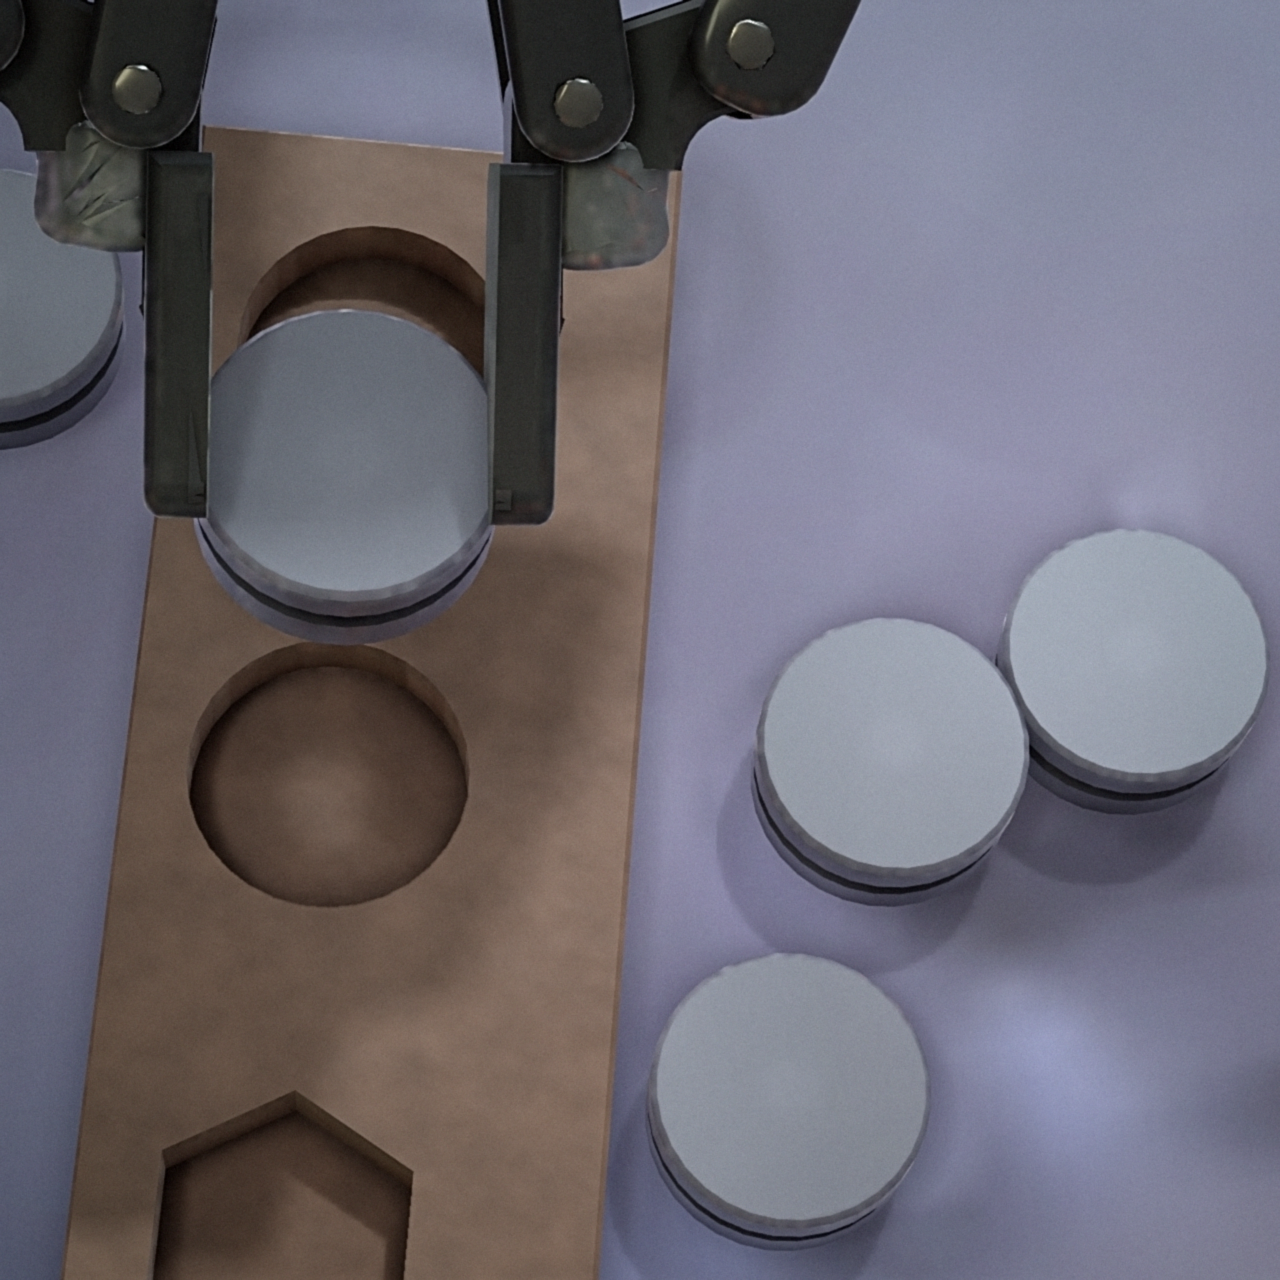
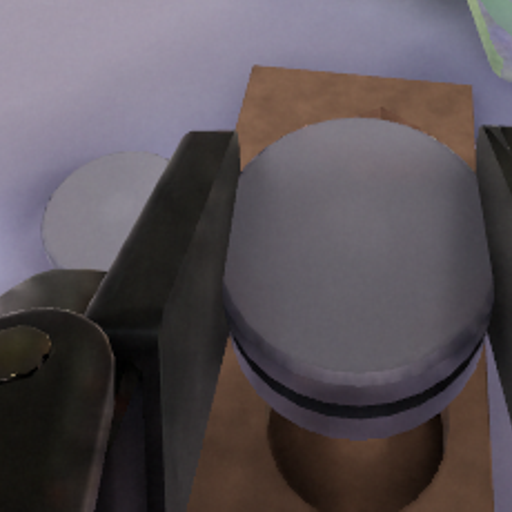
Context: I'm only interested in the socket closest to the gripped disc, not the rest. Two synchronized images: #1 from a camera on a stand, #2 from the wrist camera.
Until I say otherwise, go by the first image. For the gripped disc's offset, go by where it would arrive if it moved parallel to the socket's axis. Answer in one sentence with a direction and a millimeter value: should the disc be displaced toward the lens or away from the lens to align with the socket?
It should be displaced 10.4 mm toward the lens.
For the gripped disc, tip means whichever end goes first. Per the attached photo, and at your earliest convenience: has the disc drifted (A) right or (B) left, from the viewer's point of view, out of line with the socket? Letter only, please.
A
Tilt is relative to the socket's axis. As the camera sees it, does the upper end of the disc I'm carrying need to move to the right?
No
